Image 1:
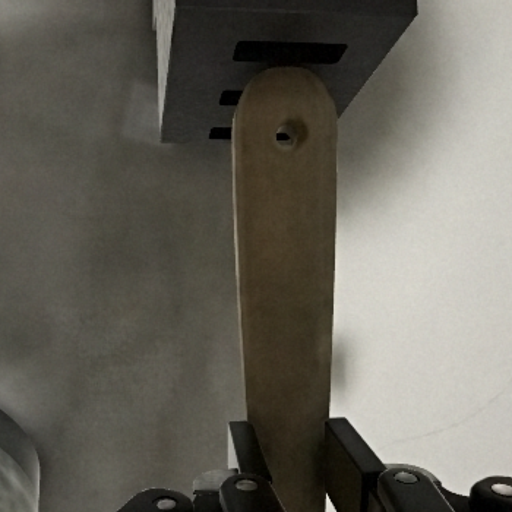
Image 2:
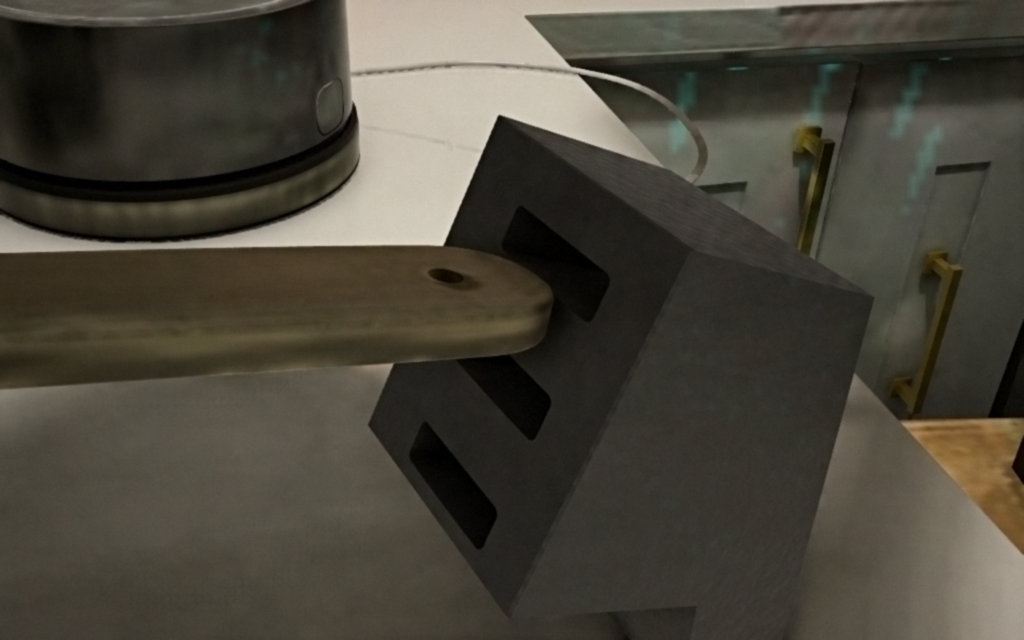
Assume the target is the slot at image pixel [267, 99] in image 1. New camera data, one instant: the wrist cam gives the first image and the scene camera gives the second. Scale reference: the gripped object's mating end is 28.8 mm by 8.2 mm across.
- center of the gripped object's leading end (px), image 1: (283, 70)
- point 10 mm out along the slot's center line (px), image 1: (269, 130)
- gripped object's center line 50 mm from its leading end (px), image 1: (285, 252)
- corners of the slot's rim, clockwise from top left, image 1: (222, 89), (319, 92), (309, 107), (218, 105)
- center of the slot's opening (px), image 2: (499, 376)
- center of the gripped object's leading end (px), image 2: (533, 294)
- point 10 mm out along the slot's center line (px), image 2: (454, 371)
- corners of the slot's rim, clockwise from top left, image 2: (469, 314), (553, 400), (532, 444), (451, 356)
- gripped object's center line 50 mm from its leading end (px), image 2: (255, 308)
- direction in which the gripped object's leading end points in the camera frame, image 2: [0.82, -0.05, 0.57]
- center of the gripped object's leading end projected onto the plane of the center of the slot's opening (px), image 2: (537, 295)
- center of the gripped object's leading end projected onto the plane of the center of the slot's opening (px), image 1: (283, 67)

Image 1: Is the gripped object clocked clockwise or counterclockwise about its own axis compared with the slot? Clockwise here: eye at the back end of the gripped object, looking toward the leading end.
counterclockwise

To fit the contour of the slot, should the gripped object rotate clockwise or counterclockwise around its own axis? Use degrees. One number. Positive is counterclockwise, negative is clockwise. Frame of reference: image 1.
-3.7

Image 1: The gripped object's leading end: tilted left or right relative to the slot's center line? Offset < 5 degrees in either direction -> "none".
none

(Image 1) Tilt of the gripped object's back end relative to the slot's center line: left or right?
left

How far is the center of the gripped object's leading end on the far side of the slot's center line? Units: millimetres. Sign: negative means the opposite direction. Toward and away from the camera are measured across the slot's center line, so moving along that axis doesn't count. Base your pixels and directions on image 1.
-16.0

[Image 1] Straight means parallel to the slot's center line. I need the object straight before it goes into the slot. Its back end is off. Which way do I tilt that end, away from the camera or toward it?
Toward the camera.

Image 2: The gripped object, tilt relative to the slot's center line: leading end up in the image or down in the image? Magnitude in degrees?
up, 10.8 degrees

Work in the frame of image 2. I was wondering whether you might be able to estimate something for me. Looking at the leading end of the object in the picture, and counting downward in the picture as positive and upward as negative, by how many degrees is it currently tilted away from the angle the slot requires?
-10.8°
